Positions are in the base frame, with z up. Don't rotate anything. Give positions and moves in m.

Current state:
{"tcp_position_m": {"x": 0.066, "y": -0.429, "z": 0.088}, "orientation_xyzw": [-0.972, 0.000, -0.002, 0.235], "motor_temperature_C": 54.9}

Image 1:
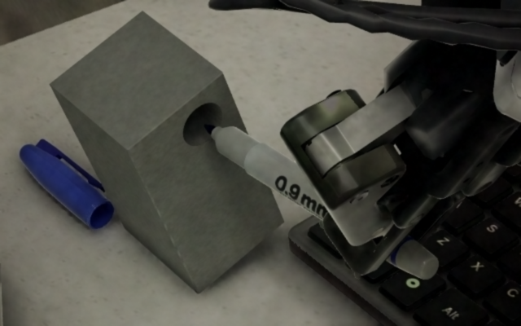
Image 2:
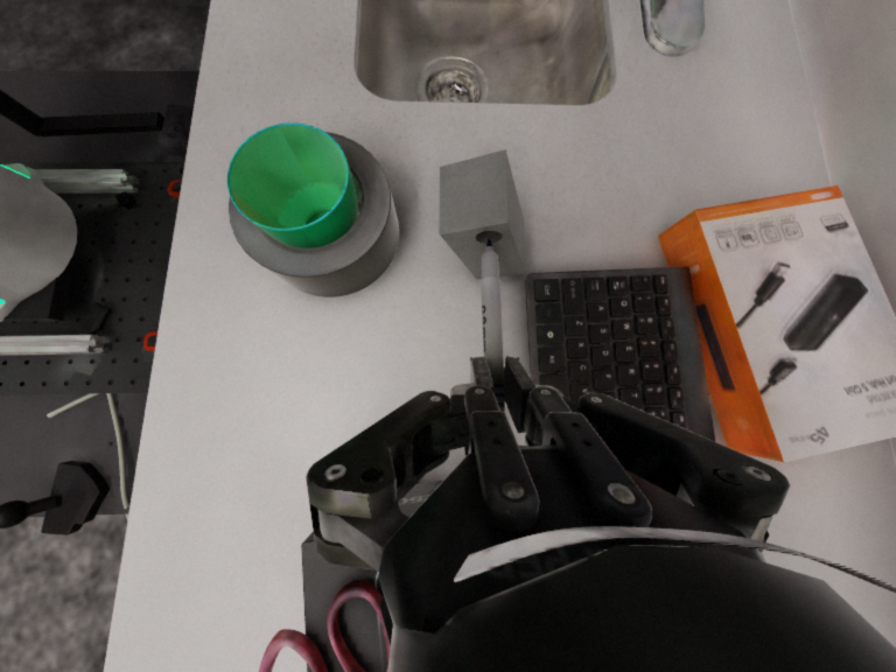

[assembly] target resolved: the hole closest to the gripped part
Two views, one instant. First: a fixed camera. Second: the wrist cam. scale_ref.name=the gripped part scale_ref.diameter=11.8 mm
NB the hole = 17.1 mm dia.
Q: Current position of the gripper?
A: {"x": 0.066, "y": -0.429, "z": 0.088}
